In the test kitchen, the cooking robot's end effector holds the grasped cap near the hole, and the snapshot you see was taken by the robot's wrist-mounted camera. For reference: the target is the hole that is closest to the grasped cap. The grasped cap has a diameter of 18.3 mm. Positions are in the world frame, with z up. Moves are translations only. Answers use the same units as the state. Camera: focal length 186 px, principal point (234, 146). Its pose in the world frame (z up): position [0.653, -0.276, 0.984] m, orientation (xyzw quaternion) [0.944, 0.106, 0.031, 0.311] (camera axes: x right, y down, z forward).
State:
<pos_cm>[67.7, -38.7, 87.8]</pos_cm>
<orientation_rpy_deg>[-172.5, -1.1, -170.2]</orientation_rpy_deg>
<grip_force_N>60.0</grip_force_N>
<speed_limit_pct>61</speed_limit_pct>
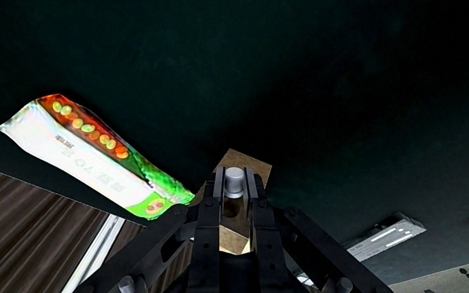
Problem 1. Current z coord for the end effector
87.8
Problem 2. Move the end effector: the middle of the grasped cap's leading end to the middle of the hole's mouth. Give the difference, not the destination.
[-0.1, -1.2, 0.8]
